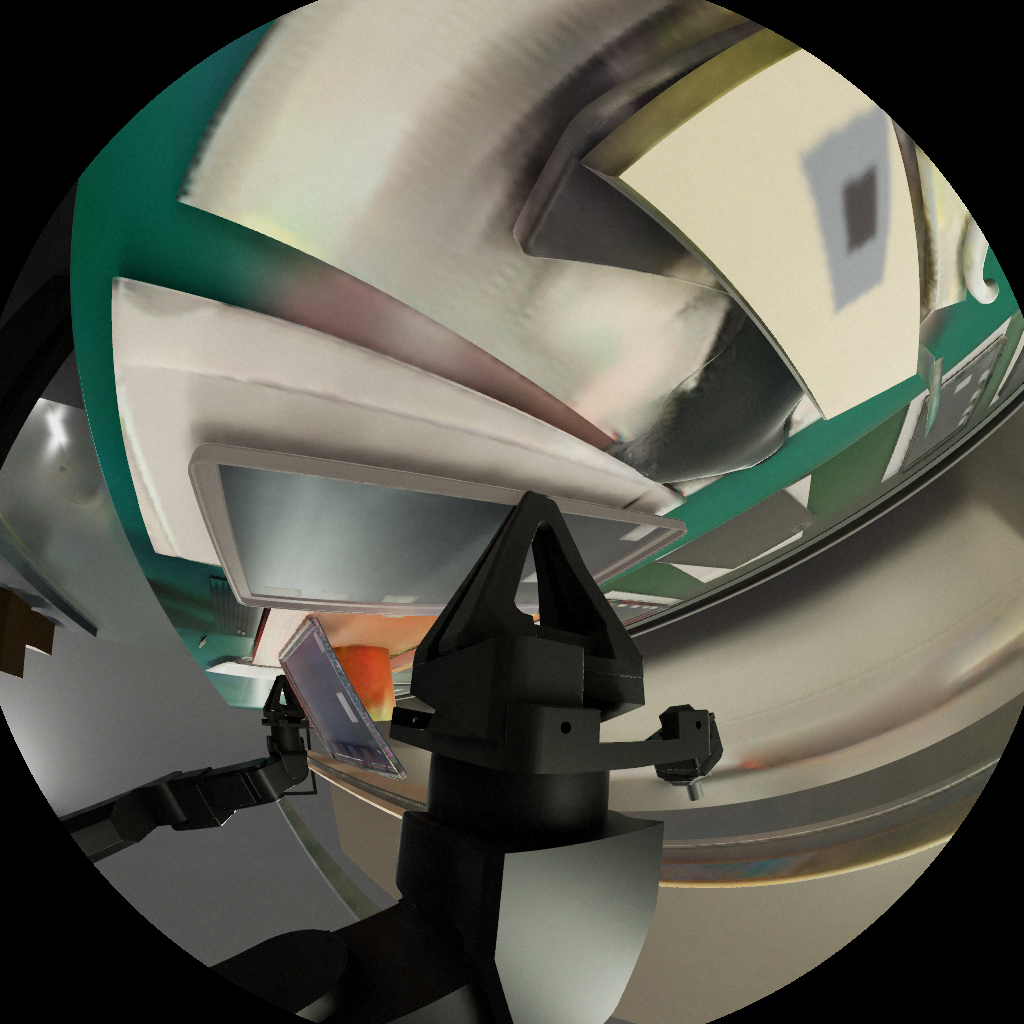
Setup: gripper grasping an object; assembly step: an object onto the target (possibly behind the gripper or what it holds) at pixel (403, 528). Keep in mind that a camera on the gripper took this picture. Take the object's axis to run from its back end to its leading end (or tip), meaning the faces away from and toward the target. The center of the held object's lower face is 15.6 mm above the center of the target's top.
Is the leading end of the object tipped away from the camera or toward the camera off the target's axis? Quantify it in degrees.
1° toward
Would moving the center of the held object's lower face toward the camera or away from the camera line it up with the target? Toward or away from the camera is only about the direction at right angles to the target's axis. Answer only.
Toward
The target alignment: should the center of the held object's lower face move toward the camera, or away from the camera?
Toward
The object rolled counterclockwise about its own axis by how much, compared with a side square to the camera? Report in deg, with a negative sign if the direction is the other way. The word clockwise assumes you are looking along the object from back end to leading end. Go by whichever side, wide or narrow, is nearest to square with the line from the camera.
-23
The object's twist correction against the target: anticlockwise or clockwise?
The twist correction is clockwise.
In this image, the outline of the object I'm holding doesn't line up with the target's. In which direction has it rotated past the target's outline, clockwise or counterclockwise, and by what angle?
Counterclockwise, 9°.
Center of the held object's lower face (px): (445, 564)
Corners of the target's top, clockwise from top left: (106, 276), (691, 497), (508, 600), (154, 553)
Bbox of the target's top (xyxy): [106, 276, 691, 600]
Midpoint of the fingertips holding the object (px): (536, 500)
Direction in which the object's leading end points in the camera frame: [-0.17, -0.87, 0.47]
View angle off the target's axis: 62°
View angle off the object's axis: 68°
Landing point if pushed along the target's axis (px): (443, 540)
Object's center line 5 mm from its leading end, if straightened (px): (446, 572)
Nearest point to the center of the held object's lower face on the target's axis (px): (405, 554)
